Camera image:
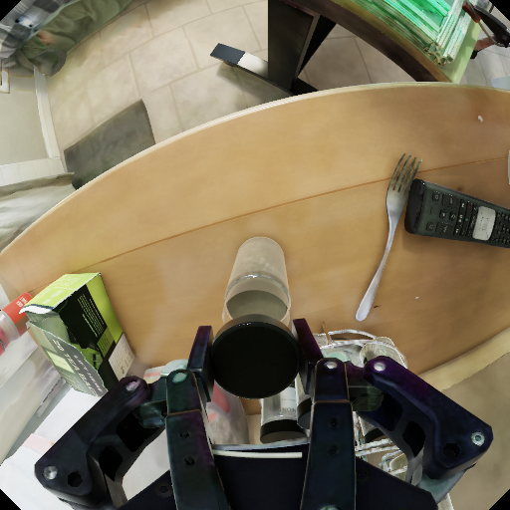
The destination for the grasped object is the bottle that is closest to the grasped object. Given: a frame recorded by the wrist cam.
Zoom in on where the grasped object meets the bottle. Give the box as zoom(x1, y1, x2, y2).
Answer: zoom(150, 240, 330, 420)
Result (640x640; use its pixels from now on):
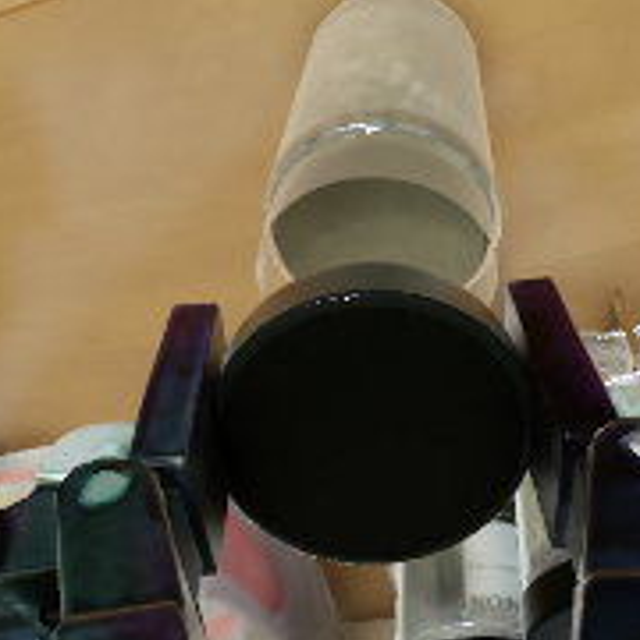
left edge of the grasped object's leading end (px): (218, 390)
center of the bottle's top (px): (379, 238)
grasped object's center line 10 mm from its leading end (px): (372, 435)
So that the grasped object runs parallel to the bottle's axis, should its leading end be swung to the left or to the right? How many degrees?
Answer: 3° right
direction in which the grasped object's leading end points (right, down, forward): [-0.02, -0.08, 1.00]
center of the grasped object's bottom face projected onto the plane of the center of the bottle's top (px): (381, 268)
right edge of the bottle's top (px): (485, 244)
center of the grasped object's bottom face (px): (371, 401)
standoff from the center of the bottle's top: 34 mm
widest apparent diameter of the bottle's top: 209 px
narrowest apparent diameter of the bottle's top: 169 px
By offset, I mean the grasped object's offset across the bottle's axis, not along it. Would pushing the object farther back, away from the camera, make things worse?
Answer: Yes
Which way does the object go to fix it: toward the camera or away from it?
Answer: Toward the camera, 7 mm.
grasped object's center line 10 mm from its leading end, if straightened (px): (367, 451)
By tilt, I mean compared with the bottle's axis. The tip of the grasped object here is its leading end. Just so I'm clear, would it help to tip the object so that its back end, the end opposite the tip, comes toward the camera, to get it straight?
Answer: No
